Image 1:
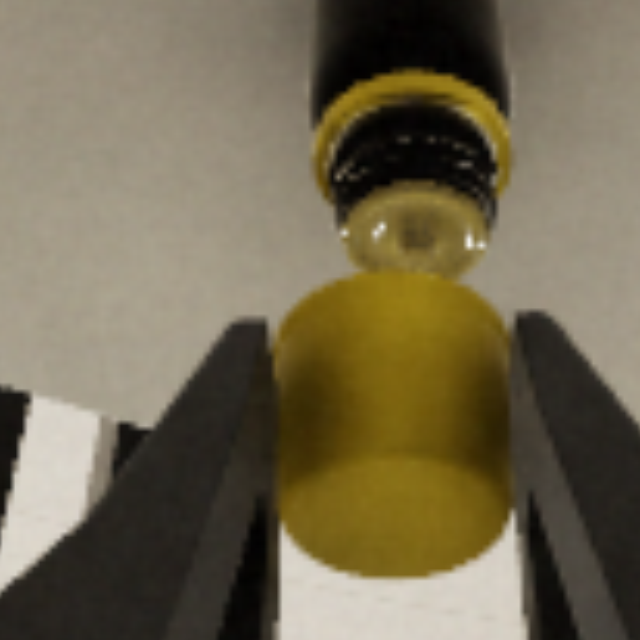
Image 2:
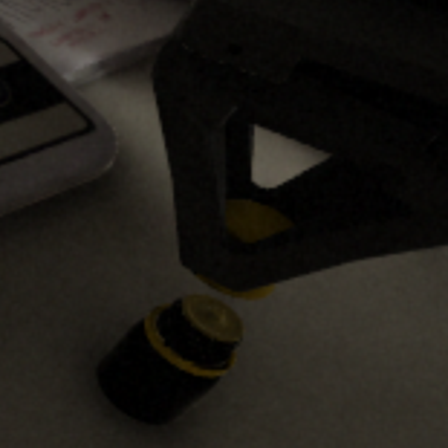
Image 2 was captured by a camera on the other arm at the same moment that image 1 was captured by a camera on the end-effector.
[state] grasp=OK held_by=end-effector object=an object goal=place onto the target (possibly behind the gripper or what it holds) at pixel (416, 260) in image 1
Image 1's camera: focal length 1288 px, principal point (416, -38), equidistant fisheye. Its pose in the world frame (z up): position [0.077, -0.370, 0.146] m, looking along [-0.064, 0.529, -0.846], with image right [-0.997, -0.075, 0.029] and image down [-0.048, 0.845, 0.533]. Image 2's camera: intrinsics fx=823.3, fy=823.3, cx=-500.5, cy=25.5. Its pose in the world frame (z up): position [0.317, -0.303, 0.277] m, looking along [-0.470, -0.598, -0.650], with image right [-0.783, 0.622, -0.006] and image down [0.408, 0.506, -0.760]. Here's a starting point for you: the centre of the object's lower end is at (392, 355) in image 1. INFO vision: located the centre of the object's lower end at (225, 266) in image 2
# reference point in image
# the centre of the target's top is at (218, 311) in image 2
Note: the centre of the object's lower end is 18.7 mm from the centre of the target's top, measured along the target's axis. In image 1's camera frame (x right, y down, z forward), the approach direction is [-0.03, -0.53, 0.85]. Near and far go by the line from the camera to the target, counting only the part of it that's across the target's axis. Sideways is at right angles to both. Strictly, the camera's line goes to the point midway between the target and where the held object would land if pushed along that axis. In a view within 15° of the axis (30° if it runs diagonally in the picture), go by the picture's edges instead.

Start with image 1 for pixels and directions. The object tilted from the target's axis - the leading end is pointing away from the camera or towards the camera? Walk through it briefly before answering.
If it were straight, the object would be seen about 50° from end-on
It's seen about 47° from end-on
Its rear end leans 50 - 47 = 3° towards the camera, so its leading end points away from the camera
Answer: Away
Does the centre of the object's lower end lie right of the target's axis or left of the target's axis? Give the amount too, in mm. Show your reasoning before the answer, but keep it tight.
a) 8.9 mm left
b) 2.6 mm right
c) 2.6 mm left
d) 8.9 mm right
Leading end at (392, 355), target at (416, 260)
Gap along the axis ≈ 18.7 mm
Pushed straight on, it lands at (390, 215)
Its miss has a component of 25.4 px left
Scale that way ≈ 9.69 px/mm
Offset = 25.4 / 9.69 = 2.6 mm
Answer: c
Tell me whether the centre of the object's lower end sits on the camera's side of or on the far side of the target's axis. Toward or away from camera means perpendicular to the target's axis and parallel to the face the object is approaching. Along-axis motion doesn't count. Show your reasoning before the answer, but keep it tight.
Image 1: leading end at (392, 355), target at (416, 260)
Image 2: leading end at (225, 266), target at (218, 311)
Let g be the gap along the axis, d the offset away from image 1's camera, and s the offset to the right in image 1
s ≈ -2.6 mm
In image 1 it looks 8.6 mm out along the axis: 0.71 g + 0.7 d + 0.01 s = 8.6
In image 2 it looks -6.0 mm across the axis (down is positive): 0.98 d - 0.21 s = -6.0
Solving: g = 18.7 mm, d = -6.7 mm
Answer: Camera's side
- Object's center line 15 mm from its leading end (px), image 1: (395, 484)
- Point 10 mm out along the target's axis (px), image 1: (419, 331)
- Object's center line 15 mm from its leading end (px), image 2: (253, 234)
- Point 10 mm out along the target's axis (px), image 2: (238, 292)
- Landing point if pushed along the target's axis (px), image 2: (190, 302)
